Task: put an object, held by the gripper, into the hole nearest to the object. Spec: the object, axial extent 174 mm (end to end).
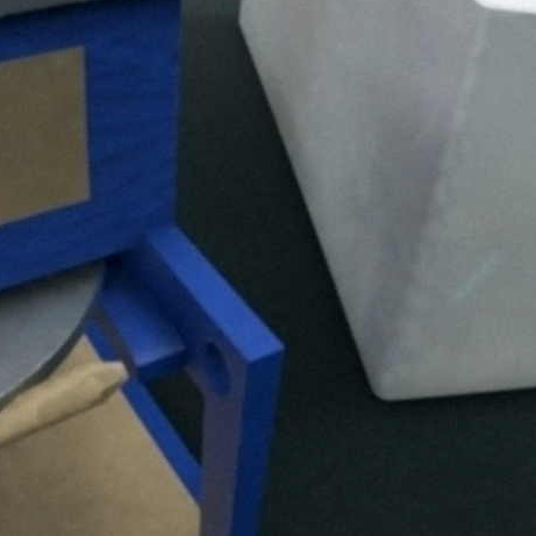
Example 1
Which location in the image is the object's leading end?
(125, 369)
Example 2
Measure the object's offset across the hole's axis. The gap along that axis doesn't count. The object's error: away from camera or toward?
Away from the camera.
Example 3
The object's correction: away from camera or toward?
Toward the camera.
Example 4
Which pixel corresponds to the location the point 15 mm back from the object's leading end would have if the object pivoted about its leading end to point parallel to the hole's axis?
(52, 397)
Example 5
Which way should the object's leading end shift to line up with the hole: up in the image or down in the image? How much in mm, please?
5.7 mm down
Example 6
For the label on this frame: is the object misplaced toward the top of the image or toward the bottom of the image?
Top
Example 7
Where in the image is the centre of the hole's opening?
(214, 367)
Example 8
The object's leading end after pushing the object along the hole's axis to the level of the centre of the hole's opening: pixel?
(198, 342)
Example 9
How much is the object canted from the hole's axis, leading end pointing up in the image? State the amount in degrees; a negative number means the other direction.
3
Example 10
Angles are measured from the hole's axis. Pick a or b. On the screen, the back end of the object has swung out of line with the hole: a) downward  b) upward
a
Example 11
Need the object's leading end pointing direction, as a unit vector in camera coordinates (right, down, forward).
[0.90, -0.40, 0.19]
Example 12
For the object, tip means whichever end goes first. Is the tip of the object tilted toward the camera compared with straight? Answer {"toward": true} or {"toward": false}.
{"toward": true}
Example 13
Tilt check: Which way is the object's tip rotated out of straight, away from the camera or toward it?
The tip is rotated 17° toward the camera.
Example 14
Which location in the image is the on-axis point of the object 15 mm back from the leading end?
(53, 401)
